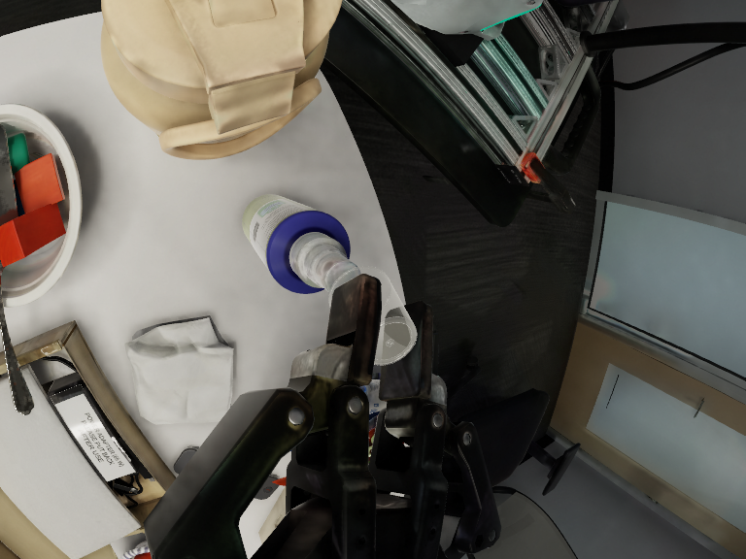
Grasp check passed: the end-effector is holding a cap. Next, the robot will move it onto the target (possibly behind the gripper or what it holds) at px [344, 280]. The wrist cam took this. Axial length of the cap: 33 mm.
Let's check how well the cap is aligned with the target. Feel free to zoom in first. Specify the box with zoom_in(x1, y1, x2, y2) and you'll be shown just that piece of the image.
zoom_in(310, 220, 440, 350)
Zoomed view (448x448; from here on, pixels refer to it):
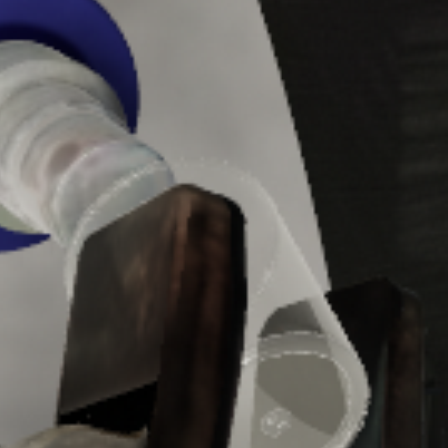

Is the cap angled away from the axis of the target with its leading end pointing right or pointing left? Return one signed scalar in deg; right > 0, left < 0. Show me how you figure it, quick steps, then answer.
Leading end at (174, 257)
30 mm back along its center line: (267, 406)
If it were straight, that would be at (299, 354)
The difference has a component of 28.7 px left
At about 8.82 px/mm, that's 28.7 / 8.82 = 3.3 mm
Its back end leans asin(3.3 / 30) = 6° that way, so its leading end points right
=> 6

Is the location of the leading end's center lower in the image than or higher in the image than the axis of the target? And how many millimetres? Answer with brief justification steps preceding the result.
Leading end at (174, 257), target at (117, 206)
Gap along the axis ≈ 15.3 mm
Pushed straight on, it lands at (125, 218)
Its miss has a component of 13.6 px toward the bottom of the picture
Scale that way ≈ 7.19 px/mm
Offset = 13.6 / 7.19 = 1.9 mm
=> Lower, 1.9 mm

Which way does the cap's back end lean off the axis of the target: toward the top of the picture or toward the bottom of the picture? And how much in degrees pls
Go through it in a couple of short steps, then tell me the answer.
Leading end at (174, 257)
30 mm back along its center line: (267, 406)
If it were straight, that would be at (299, 354)
The difference has a component of 47.6 px toward the bottom of the picture
At about 8.73 px/mm, that's 47.6 / 8.73 = 5.5 mm
Its back end leans asin(5.5 / 30) = 11° that way, so its leading end points toward the top of the picture
=> Down, 11°
